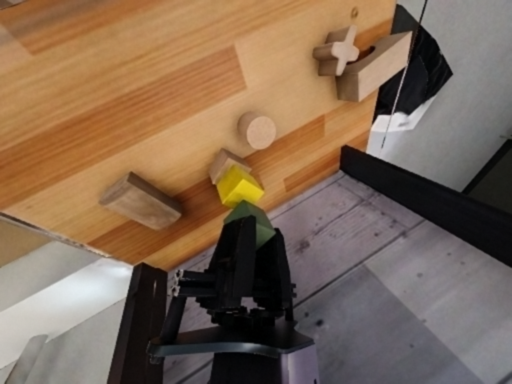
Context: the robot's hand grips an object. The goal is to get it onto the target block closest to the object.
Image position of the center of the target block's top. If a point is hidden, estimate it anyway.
(244, 198)
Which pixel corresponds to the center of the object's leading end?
(243, 215)
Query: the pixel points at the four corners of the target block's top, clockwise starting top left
(243, 178), (265, 192), (246, 214), (221, 204)
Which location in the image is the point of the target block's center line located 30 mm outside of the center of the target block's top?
(258, 222)
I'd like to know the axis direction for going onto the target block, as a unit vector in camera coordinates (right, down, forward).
[-0.39, -0.55, 0.74]
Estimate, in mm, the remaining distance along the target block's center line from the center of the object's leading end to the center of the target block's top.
4 mm
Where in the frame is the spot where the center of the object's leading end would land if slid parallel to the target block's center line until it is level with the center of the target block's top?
(242, 212)
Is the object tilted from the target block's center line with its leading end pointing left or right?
Right
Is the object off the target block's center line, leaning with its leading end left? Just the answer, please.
No
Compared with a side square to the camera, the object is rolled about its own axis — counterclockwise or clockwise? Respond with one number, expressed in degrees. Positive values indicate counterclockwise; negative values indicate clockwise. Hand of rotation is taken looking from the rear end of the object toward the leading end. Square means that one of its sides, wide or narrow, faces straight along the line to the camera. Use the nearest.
34
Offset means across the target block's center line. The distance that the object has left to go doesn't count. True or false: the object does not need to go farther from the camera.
True
